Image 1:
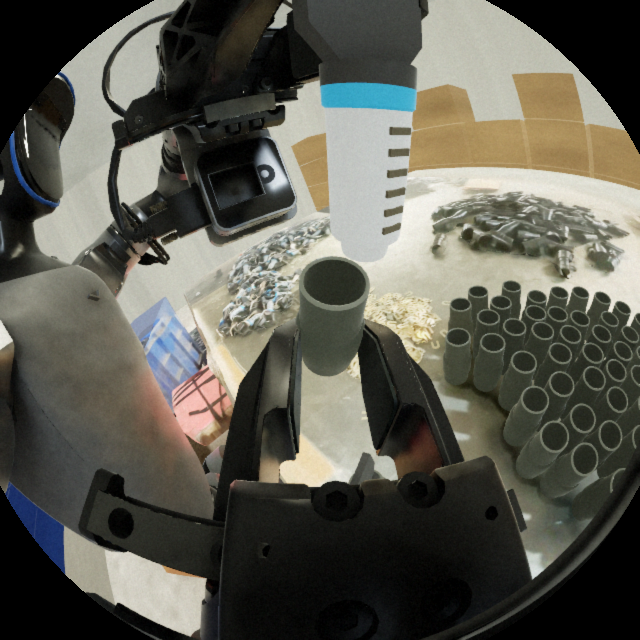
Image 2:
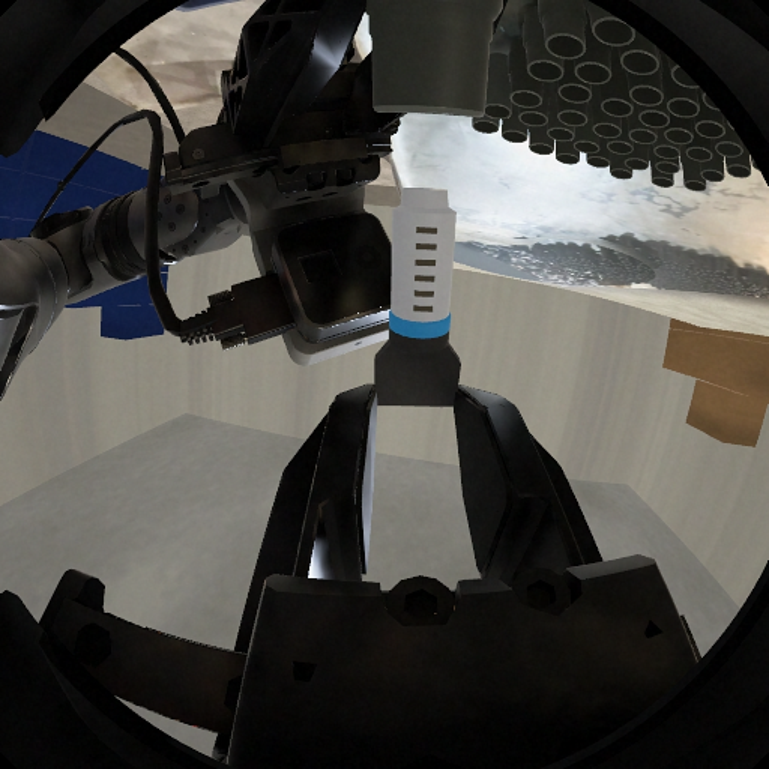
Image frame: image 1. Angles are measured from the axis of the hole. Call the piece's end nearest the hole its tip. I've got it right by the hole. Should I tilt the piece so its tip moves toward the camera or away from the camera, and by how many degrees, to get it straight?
Tip away from the camera, 6.2°

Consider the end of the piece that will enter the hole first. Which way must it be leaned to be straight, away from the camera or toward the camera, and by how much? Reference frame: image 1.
Away from the camera, 6.2°

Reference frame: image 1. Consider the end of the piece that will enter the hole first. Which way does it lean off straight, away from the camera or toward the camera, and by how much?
Toward the camera, 6.2°

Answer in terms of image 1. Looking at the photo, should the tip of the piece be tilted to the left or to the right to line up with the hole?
To the left.

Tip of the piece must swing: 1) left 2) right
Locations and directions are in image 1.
1

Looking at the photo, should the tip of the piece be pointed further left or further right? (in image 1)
It should be pointed further left.

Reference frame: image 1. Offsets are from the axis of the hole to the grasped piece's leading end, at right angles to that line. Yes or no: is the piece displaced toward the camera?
Yes

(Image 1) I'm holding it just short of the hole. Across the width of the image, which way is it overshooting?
To the right.

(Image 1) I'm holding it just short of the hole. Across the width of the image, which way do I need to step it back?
To the left.
